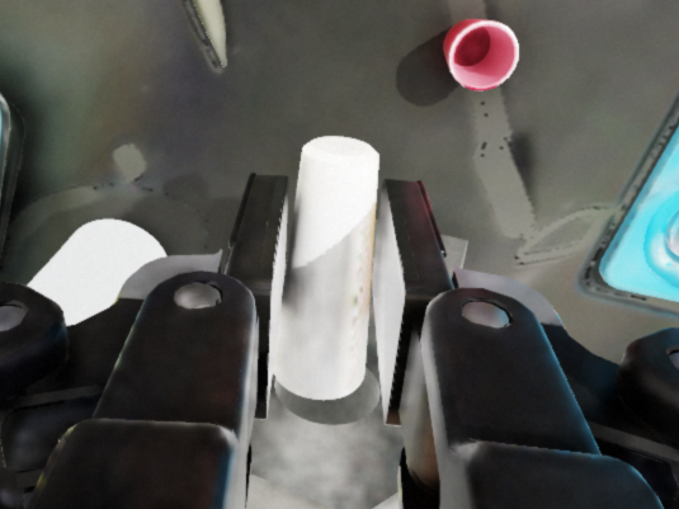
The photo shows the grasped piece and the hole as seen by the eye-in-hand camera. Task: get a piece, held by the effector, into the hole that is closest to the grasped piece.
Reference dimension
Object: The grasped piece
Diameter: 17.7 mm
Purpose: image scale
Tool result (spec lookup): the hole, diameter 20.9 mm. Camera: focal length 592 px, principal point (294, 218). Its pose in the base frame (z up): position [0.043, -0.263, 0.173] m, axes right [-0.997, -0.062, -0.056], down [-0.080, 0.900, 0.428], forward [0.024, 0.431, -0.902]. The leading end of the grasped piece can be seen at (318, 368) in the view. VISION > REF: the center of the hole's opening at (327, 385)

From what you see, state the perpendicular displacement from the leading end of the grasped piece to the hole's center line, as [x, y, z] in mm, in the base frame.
[-2.3, 0.0, -2.2]
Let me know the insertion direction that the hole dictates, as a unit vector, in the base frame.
[0.00, 1.00, 0.00]
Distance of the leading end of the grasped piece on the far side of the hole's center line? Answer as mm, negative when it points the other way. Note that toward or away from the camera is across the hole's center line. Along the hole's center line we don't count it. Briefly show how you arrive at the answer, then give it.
Leading end at (318, 368), hole at (327, 385)
Gap along the axis ≈ 5.8 mm
Pushed straight in, it lands at (315, 392)
Its miss has a component of 8.0 px toward the camera
Scale that way ≈ 3.48 px/mm
Offset = 8.0 / 3.48 = 2.3 mm
Answer: -2.3
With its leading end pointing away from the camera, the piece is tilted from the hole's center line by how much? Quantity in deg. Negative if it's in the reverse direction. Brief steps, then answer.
If it were straight, the piece would be seen about 50° from end-on
It's seen about 51° from end-on
Its rear end leans 51 - 50 = 1° away from the camera, so its leading end points toward the camera
Answer: -1
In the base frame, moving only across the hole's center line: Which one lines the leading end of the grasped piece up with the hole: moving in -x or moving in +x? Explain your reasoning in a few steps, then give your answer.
Move right ≈ 2.1 mm, along [-1.00, 0.00, 0.06]
Move away from the camera ≈ 2.3 mm, along [-0.06, 0.00, -1.00]
x: 2.1 × -1.0 + 2.3 × -0.06 = -2.2 mm
Answer: -x
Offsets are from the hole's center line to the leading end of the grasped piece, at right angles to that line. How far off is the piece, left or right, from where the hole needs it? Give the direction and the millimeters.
2.1 mm left
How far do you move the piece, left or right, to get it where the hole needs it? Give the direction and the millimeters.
2.1 mm right
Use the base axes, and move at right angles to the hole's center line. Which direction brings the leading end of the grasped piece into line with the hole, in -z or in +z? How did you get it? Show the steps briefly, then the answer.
Move right ≈ 2.1 mm, along [-1.00, 0.00, 0.06]
Move away from the camera ≈ 2.3 mm, along [-0.06, 0.00, -1.00]
z: 2.1 × 0.06 + 2.3 × -1.0 = -2.2 mm
Answer: -z
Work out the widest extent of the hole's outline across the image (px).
106
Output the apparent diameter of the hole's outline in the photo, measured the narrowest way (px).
71
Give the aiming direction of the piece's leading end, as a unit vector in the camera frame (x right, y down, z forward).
[-0.07, 0.90, 0.42]
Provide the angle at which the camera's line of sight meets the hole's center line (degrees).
49
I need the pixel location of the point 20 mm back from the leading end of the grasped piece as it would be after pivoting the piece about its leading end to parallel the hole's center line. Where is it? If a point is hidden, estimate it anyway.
(327, 279)
